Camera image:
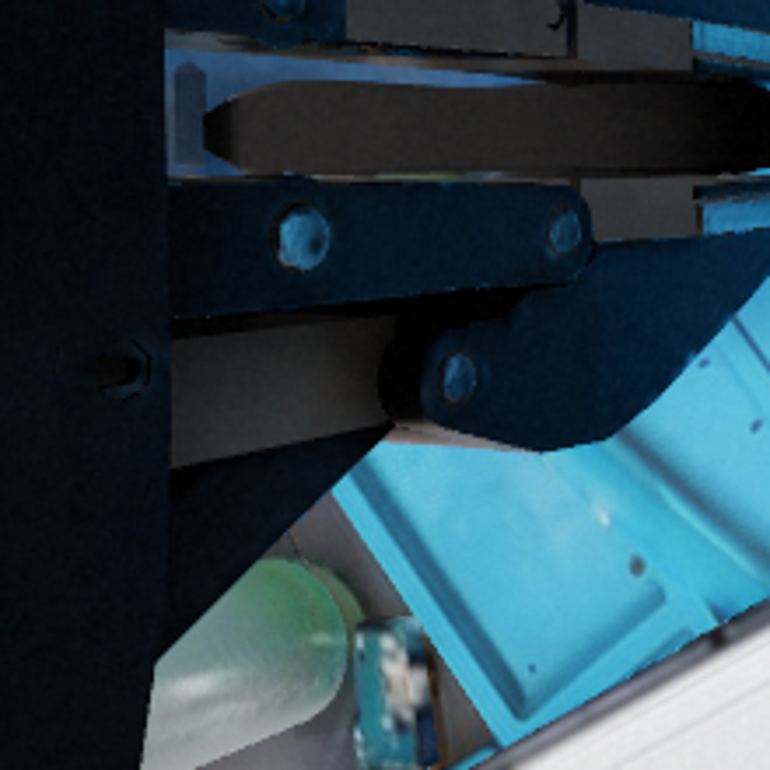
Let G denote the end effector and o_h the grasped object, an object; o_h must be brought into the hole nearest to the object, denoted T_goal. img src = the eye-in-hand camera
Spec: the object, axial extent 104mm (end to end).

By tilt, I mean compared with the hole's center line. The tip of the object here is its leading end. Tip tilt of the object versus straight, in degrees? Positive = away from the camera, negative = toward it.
+4°
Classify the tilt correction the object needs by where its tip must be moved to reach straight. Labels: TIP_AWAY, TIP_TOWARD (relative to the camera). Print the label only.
TIP_TOWARD
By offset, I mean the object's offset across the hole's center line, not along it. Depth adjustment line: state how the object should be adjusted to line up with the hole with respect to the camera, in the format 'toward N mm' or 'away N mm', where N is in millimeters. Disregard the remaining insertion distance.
toward 1.7 mm
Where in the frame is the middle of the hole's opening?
(190, 117)
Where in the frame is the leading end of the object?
(213, 132)
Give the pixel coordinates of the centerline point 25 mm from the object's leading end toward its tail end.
(376, 131)
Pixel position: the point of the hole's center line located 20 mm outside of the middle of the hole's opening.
(331, 117)
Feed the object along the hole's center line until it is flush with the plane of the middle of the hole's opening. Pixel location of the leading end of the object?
(205, 132)
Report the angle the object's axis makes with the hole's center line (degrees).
4°
